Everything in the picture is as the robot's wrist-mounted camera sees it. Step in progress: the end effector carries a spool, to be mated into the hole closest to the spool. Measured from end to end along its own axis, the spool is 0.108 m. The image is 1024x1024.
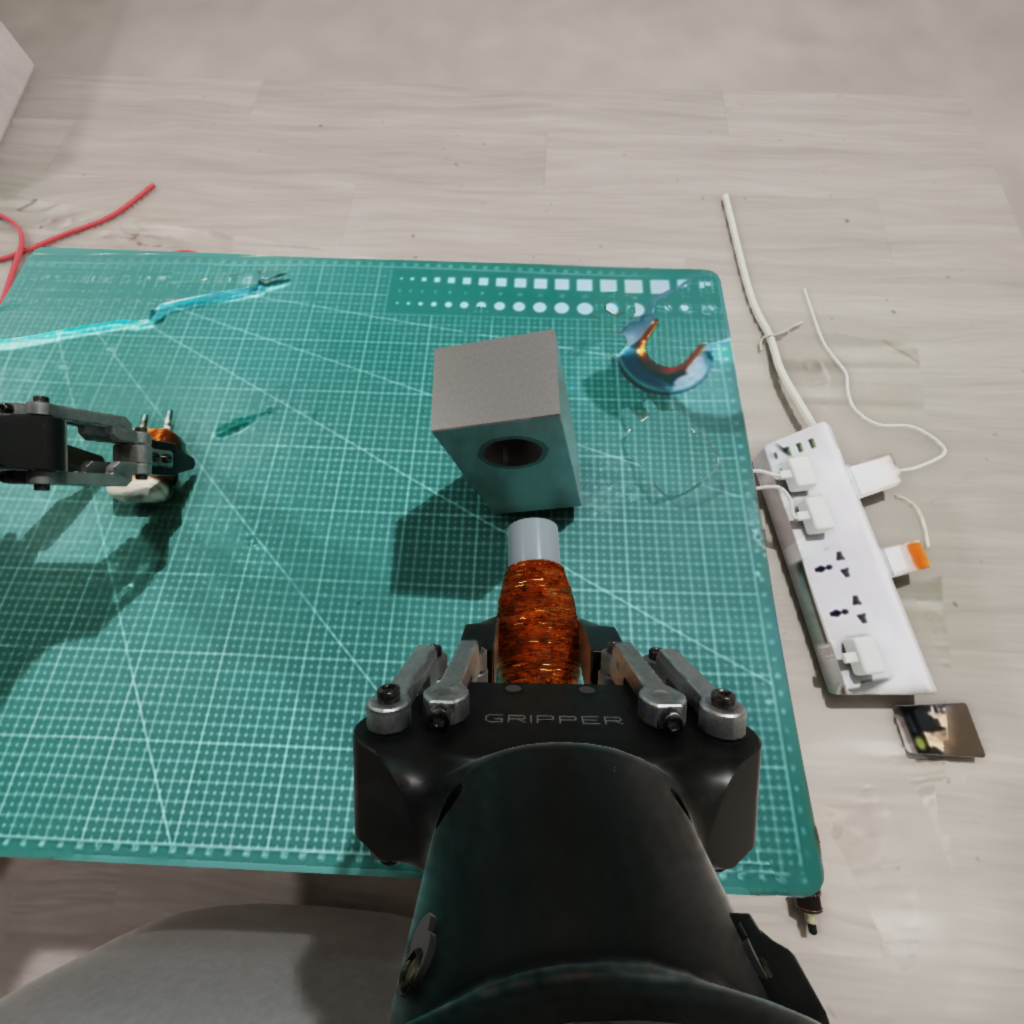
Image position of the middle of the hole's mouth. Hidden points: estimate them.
(513, 453)
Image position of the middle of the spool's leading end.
(532, 529)
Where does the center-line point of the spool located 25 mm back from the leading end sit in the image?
(534, 576)
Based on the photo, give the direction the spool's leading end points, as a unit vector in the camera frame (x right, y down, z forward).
[-0.02, -0.87, 0.48]
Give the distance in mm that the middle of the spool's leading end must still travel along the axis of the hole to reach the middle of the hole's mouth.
37.3 mm
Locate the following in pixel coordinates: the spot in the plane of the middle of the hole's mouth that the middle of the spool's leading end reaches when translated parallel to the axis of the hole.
(530, 461)
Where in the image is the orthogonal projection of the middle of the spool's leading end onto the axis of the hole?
(514, 523)
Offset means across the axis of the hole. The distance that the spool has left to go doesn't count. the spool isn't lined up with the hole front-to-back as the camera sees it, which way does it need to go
forward, toward the camera
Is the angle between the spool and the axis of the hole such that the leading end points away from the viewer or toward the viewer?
away
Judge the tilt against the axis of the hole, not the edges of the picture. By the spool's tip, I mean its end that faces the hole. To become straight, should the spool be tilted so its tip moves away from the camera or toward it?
It should be tilted so its tip moves toward the camera.
